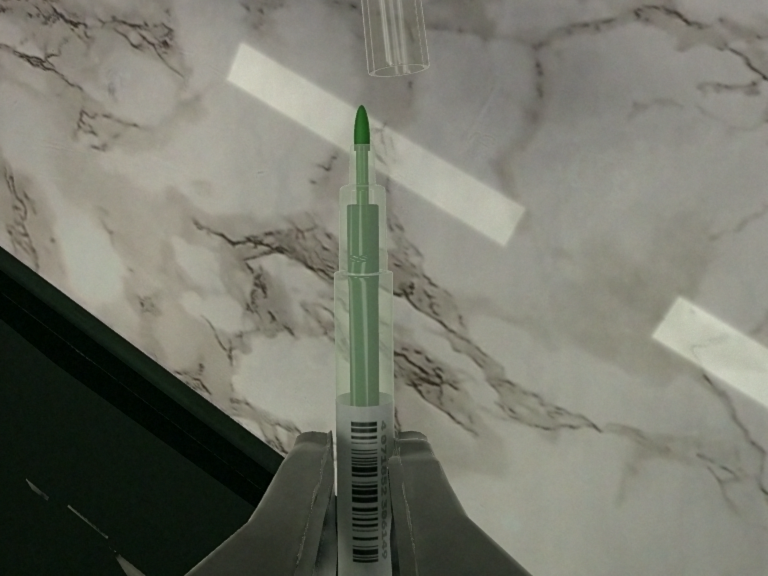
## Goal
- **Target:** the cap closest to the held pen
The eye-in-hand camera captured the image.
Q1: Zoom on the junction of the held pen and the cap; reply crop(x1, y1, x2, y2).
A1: crop(230, 40, 470, 280)
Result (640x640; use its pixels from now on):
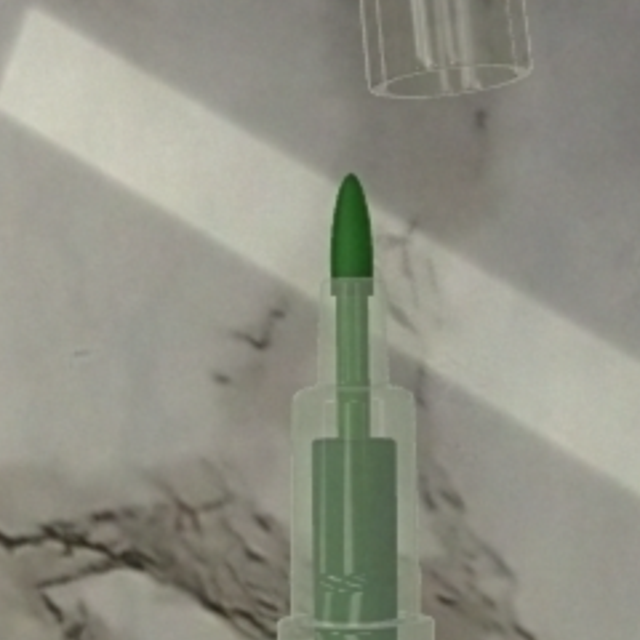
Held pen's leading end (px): (350, 172)
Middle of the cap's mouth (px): (450, 80)
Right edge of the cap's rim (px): (517, 72)
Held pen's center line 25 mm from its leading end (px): (355, 587)
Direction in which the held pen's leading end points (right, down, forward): [-0.01, -0.99, -0.14]
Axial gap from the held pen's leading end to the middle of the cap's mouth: 6.2 mm
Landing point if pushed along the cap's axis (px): (338, 68)

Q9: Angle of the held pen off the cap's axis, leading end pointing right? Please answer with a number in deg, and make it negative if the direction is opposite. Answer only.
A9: +6

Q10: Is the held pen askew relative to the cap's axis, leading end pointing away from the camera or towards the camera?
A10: Towards

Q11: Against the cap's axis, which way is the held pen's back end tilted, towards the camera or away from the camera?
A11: Away

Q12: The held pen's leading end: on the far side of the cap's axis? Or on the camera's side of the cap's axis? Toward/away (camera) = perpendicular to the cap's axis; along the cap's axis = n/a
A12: Camera's side
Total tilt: 7°
